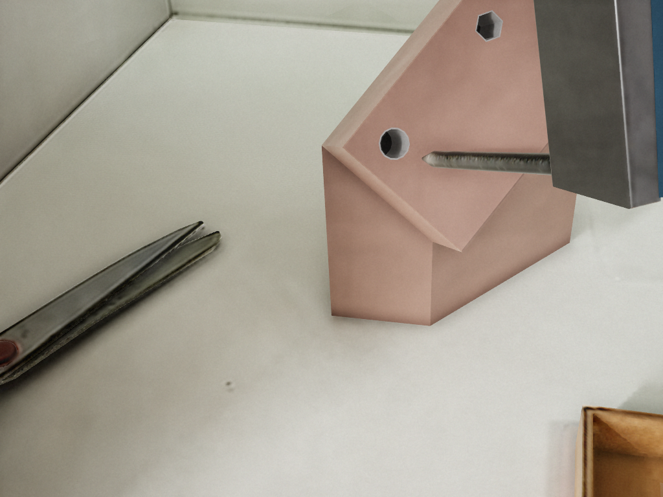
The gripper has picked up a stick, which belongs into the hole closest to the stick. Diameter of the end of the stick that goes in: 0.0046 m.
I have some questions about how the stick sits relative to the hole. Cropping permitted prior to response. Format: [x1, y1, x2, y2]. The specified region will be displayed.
[350, 90, 490, 230]
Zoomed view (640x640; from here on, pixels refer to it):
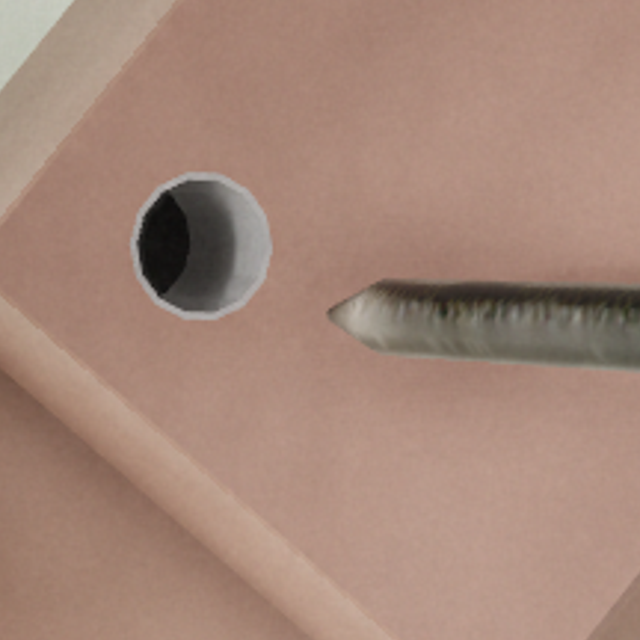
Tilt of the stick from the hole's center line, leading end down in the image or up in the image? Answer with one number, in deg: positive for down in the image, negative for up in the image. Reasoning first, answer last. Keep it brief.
Leading end at [334, 314]
30 mm back along its center line: [557, 324]
If it were straight, that would be at [529, 336]
The difference has a component of 14.3 px up in the image
At about 18.99 px/mm, that's 14.3 / 18.99 = 0.8 mm
Its rear end leans asin(0.8 / 30) = 2° that way, so its leading end points down in the image
Answer: 2
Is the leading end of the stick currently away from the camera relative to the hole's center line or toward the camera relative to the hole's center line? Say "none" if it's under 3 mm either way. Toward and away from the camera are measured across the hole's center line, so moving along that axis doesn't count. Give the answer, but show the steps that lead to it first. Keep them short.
Leading end at [334, 314], hole at [201, 246]
Gap along the axis ≈ 2.5 mm
Pushed straight in, it lands at [320, 313]
Its miss has a component of 124.8 px away from the camera
Scale that way ≈ 15.73 px/mm
Offset = 124.8 / 15.73 = 7.9 mm
Answer: away
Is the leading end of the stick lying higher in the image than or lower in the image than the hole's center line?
lower
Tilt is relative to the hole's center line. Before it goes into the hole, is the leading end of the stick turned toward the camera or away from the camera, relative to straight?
toward
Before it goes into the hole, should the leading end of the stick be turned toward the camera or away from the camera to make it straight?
away
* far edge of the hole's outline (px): [265, 252]
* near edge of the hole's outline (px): [137, 240]
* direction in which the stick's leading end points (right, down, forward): [-0.30, -0.11, 0.95]
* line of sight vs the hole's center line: 18°
